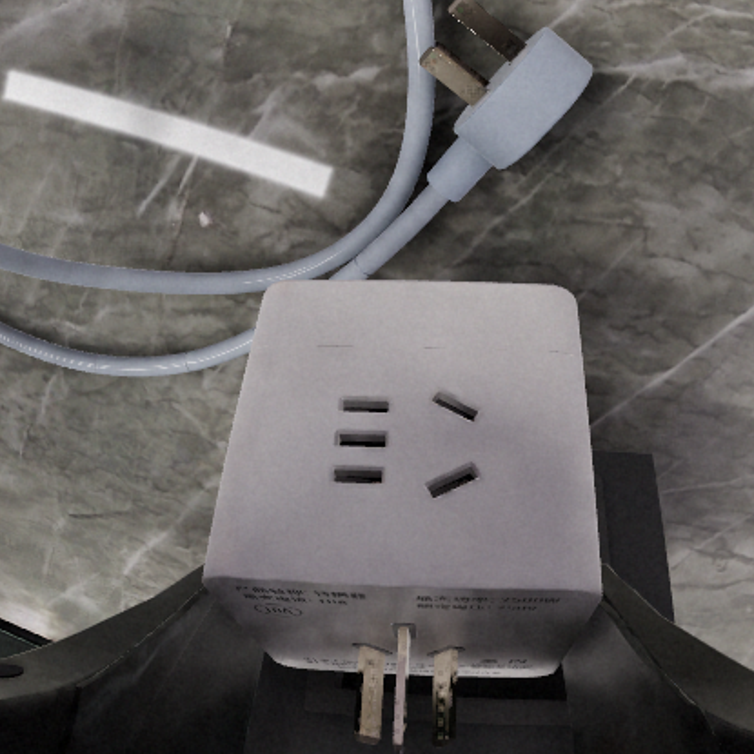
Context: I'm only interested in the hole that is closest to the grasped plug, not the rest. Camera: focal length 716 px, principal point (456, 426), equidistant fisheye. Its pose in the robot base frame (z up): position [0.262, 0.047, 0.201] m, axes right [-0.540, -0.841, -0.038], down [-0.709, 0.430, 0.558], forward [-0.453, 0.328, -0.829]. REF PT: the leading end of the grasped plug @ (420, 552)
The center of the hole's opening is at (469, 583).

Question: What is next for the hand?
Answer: Tilt the grasped plug's tail end 3 degrees right and 7 degrees away from the camera, pivoting on its leading end. Shift the grasped plug 12.6 mm right and 1.3 mm away from the camera. Then guide it straight in.
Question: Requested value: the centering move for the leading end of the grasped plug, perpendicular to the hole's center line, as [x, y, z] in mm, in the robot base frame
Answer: [-7.4, -10.2, -0.8]
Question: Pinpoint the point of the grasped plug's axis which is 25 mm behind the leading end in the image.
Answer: (415, 506)
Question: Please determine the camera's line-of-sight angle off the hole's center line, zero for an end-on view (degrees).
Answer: 26
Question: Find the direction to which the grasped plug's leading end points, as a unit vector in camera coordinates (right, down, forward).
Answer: [-0.01, 0.52, 0.85]
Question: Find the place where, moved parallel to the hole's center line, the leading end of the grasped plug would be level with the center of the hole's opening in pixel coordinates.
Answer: (418, 582)
